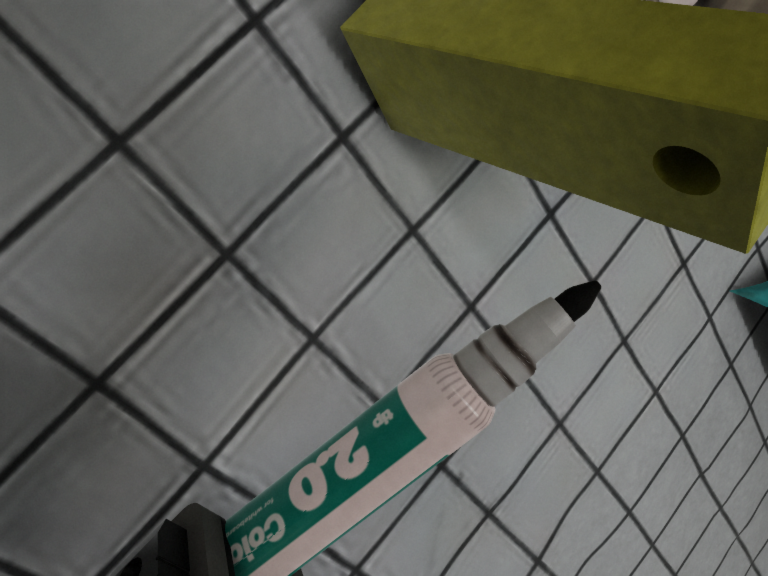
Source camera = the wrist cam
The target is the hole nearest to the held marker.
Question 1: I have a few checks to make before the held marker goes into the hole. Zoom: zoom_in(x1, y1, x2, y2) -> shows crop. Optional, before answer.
zoom_in(328, 30, 768, 470)
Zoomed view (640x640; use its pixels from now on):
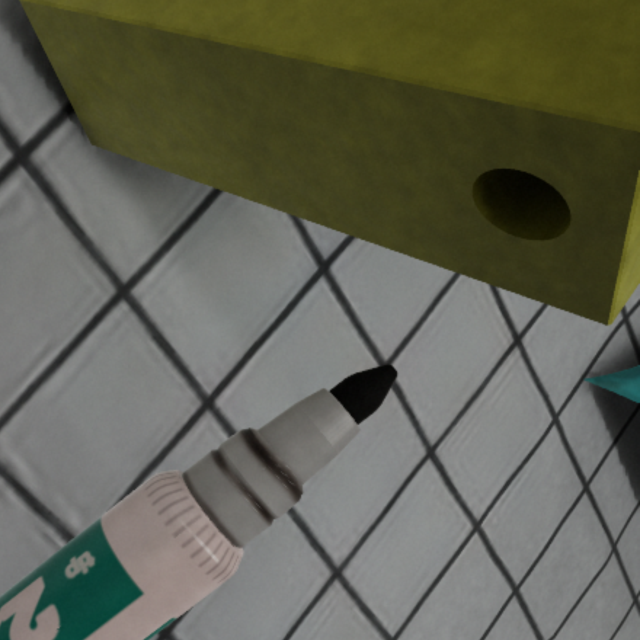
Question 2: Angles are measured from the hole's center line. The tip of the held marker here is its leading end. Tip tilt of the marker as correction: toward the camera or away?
As correction, the tip should be tilted 16° away from the camera.
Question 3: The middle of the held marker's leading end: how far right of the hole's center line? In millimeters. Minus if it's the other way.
-0.5
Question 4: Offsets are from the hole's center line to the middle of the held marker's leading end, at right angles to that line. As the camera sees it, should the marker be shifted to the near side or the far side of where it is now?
the near side
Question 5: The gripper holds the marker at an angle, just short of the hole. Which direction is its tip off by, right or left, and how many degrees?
Right, 16 degrees
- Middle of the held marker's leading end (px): [394, 368]
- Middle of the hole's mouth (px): [519, 205]
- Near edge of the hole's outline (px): [540, 178]
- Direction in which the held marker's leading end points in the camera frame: [0.76, -0.63, -0.14]
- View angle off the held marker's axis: 82 degrees
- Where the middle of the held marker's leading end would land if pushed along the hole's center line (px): [509, 212]
